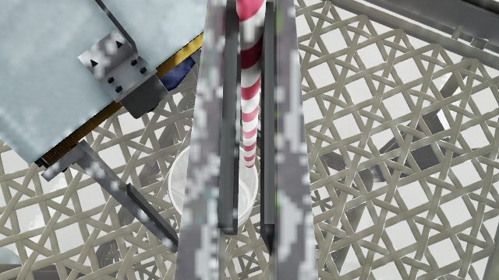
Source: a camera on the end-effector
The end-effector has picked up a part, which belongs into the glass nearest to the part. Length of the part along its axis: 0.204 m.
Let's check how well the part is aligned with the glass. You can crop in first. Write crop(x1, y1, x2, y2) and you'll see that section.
crop(160, 10, 430, 280)
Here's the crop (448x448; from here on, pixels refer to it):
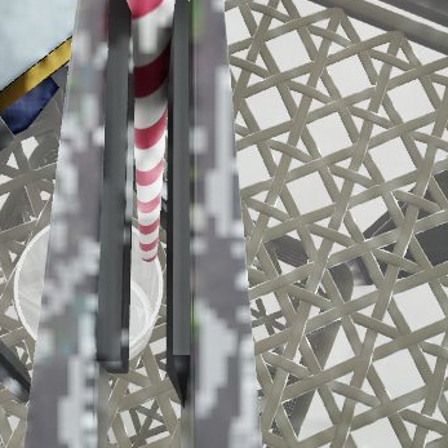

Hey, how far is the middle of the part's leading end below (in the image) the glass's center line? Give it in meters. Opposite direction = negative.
-0.0107

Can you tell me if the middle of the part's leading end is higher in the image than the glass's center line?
Yes

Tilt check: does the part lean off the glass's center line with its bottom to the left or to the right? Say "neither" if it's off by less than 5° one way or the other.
neither

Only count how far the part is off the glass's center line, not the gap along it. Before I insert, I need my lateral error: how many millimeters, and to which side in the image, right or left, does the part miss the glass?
23.2 mm, right

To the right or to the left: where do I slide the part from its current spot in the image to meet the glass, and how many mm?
To the left, 23.2 mm

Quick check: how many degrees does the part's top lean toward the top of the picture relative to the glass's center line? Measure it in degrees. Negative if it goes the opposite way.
1
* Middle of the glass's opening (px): x=88, y=284
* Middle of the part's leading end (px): x=148, y=253
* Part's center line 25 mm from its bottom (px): x=148, y=237
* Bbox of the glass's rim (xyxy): [18, 216, 158, 356]
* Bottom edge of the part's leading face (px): x=148, y=262
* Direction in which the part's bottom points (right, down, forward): [0.00, 0.28, 0.96]
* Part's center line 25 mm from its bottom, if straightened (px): x=148, y=238
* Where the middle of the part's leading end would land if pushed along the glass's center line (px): x=148, y=257
